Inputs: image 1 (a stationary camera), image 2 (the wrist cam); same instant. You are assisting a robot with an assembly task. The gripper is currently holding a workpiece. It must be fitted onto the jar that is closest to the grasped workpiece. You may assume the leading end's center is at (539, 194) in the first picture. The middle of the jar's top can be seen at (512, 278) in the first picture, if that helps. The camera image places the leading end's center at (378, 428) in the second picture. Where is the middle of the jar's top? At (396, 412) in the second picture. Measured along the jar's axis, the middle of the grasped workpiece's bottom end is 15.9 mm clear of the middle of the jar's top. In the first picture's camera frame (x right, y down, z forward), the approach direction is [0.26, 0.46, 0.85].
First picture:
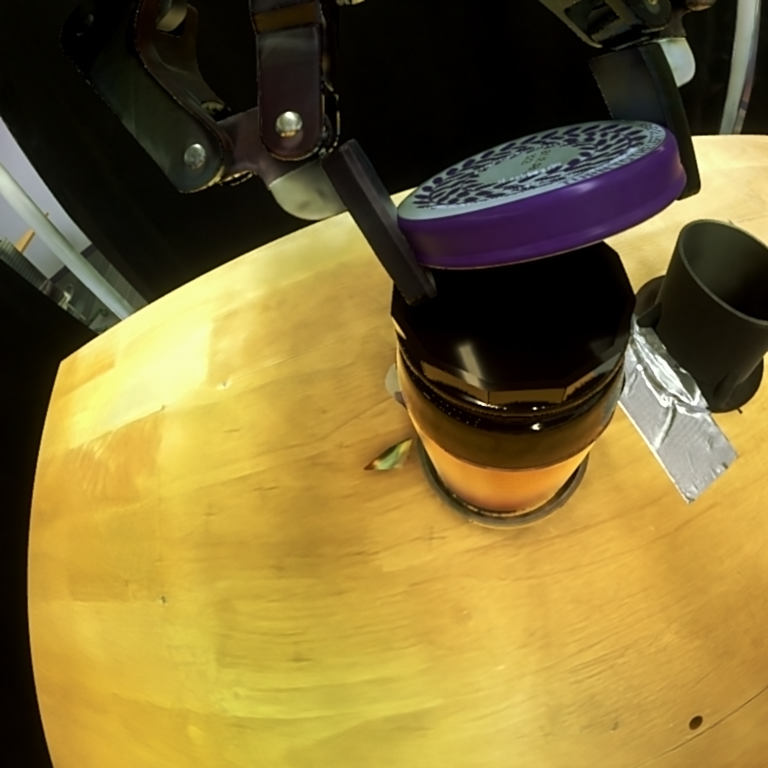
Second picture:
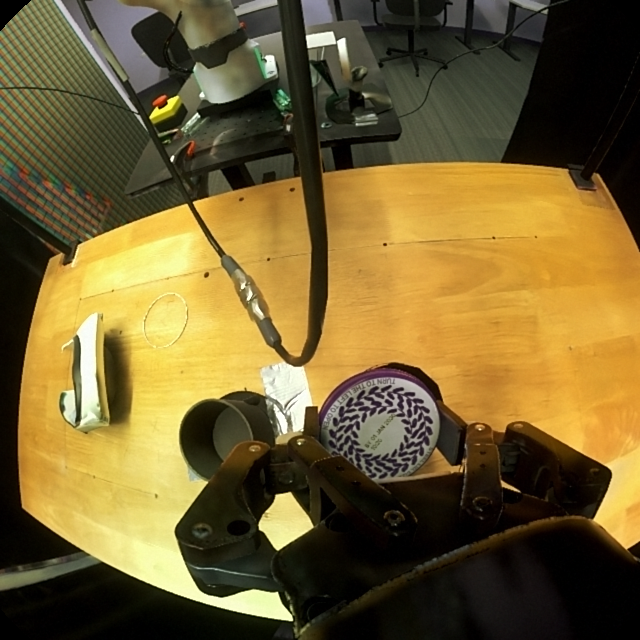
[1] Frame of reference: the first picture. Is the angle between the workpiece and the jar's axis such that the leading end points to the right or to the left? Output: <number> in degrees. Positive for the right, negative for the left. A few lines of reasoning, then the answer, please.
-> Leading end at (539, 194)
10 mm back along its center line: (524, 154)
If it were straight, that would be at (540, 156)
The difference has a component of 15.6 px to the left
At about 4.68 px/mm, that's 15.6 / 4.68 = 3.3 mm
Its back end leans asin(3.3 / 10) = 19° that way, so its leading end points to the right
So: 19
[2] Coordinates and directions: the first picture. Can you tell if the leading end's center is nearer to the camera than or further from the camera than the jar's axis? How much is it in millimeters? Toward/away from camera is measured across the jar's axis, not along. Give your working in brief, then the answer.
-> Leading end at (539, 194), jar at (512, 278)
Gap along the axis ≈ 15.9 mm
Pushed straight on, it lands at (538, 246)
Its miss has a component of 34.4 px further from the camera
Scale that way ≈ 2.83 px/mm
Offset = 34.4 / 2.83 = 12.2 mm
So: 12.2 mm further
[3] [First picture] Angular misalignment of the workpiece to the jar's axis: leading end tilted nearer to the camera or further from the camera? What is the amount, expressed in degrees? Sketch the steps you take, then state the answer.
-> If it were straight, the workpiece would be seen about 56° from end-on
It's seen about 74° from end-on
Its back end leans 74 - 56 = 18° further from the camera, so its leading end points nearer to the camera
So: 18° nearer
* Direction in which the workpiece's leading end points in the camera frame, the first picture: [0.47, 0.70, 0.53]
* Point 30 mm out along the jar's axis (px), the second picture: (400, 411)
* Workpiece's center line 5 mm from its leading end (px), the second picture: (380, 432)
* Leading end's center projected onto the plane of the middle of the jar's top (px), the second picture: (378, 427)
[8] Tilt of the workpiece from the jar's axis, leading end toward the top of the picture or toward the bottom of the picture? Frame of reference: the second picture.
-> Up
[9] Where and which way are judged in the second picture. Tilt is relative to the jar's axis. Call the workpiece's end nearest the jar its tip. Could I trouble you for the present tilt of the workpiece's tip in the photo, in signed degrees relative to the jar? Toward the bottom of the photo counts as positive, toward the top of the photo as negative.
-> -24°
